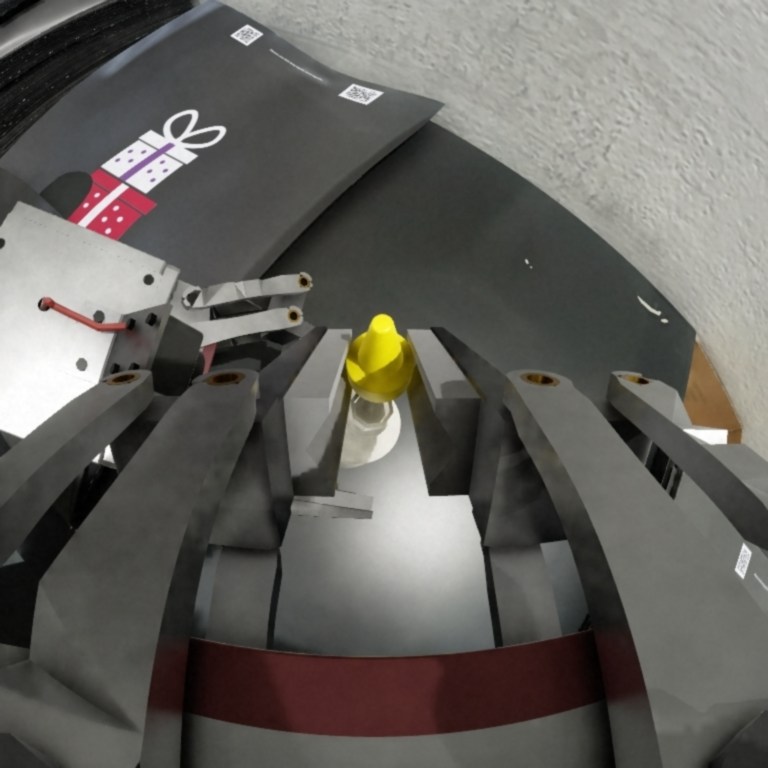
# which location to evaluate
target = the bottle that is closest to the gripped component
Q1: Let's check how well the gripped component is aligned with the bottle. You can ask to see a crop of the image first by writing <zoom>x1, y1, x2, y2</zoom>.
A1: <zoom>300, 290, 470, 460</zoom>
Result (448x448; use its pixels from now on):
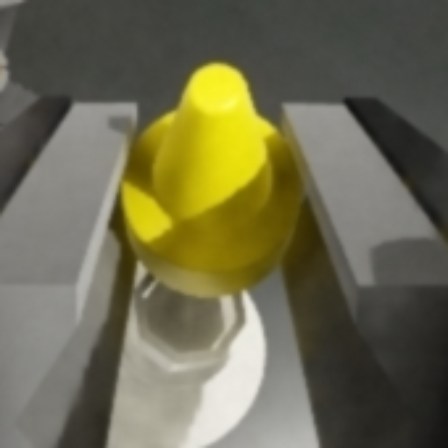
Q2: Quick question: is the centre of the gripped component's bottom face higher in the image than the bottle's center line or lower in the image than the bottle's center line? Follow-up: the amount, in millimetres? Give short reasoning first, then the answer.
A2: Lower end at (209, 218), bottle at (189, 306)
Gap along the axis ≈ 14.1 mm
Pushed straight on, it lands at (193, 246)
Its miss has a component of 60.1 px up in the image
Scale that way ≈ 7.4 px/mm
Offset = 60.1 / 7.4 = 8.1 mm
So: 8.1 mm higher
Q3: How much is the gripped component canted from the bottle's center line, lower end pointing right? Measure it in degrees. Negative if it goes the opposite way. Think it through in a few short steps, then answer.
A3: Lower end at (209, 218)
30 mm back along its center line: (216, 106)
If it were straight, that would be at (261, 132)
The difference has a component of 44.7 px left
At about 10.76 px/mm, that's 44.7 / 10.76 = 4.2 mm
Its tail end leans asin(4.2 / 30) = 8° that way, so its lower end points right
So: 8
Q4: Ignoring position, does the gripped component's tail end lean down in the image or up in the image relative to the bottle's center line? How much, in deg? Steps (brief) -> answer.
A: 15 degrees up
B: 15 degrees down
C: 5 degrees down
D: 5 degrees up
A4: Lower end at (209, 218)
30 mm back along its center line: (216, 106)
If it were straight, that would be at (261, 132)
The difference has a component of 23.9 px up in the image
At about 10.16 px/mm, that's 23.9 / 10.16 = 2.4 mm
Its tail end leans asin(2.4 / 30) = 5° that way, so its lower end points down in the image
So: D
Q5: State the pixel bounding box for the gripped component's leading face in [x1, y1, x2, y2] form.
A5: [126, 142, 292, 299]
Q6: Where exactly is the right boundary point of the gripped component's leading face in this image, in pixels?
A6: (293, 218)
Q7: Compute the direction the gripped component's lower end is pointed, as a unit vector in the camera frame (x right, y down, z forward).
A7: [-0.03, 0.32, 0.95]
